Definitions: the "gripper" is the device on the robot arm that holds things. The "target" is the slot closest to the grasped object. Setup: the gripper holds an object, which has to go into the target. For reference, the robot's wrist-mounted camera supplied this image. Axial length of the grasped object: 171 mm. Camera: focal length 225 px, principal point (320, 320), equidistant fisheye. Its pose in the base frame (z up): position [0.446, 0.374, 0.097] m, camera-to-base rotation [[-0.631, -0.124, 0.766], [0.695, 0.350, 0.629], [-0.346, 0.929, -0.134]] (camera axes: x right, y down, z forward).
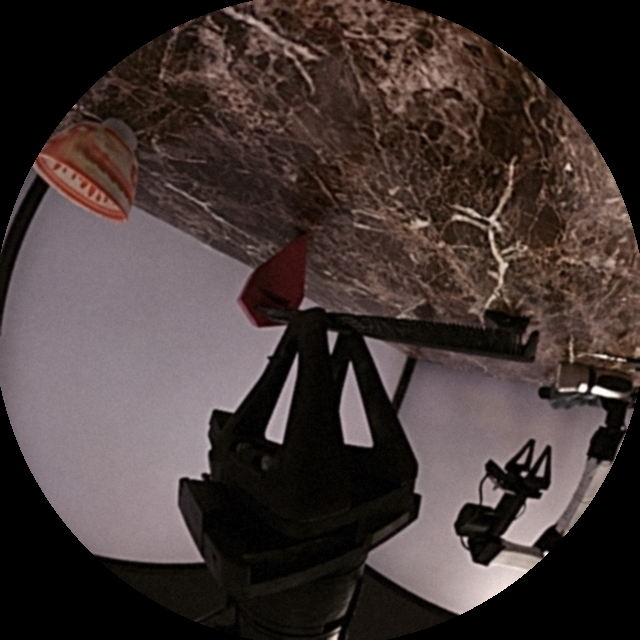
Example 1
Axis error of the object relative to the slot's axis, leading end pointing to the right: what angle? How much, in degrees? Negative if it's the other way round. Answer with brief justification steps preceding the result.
Leading end at (264, 313)
50 mm back along its center line: (295, 316)
If it were straight, that would be at (283, 313)
The difference has a component of 13.0 px to the right
At about 1.57 px/mm, that's 13.0 / 1.57 = 8.3 mm
Its rear end leans asin(8.3 / 50) = 10° that way, so its leading end points to the left
=> -10
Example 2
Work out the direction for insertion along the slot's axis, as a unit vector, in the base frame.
[0.97, 0.24, 0.00]
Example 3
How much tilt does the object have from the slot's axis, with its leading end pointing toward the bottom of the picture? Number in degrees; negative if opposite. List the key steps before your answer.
Leading end at (264, 313)
50 mm back along its center line: (295, 316)
If it were straight, that would be at (283, 313)
The difference has a component of 2.9 px toward the bottom of the picture
At about 1.67 px/mm, that's 2.9 / 1.67 = 1.7 mm
Its rear end leans asin(1.7 / 50) = 2° that way, so its leading end points toward the top of the picture
=> -2
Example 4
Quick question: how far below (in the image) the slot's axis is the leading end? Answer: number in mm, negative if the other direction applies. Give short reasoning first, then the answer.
Leading end at (264, 313), slot at (273, 297)
Gap along the axis ≈ 2.6 mm
Pushed straight in, it lands at (263, 313)
Its miss has a component of 15.9 px toward the bottom of the picture
Scale that way ≈ 1.22 px/mm
Offset = 15.9 / 1.22 = 13.0 mm
=> 13.0
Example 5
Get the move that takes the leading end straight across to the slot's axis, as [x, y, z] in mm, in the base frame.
[-0.6, 2.7, -15.3]
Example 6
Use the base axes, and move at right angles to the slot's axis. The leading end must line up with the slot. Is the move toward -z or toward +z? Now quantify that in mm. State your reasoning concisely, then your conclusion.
Move to the right ≈ 8.5 mm, along [-0.22, 0.90, -0.39]
Move toward the bottom of the picture ≈ -13.0 mm, along [-0.09, 0.38, 0.92]
z: 8.5 × -0.39 + -13.0 × 0.92 = -15.3 mm
=> 15.3 mm -z
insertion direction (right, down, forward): [-0.45, -0.04, 0.89]
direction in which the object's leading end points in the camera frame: [-0.59, -0.07, 0.80]
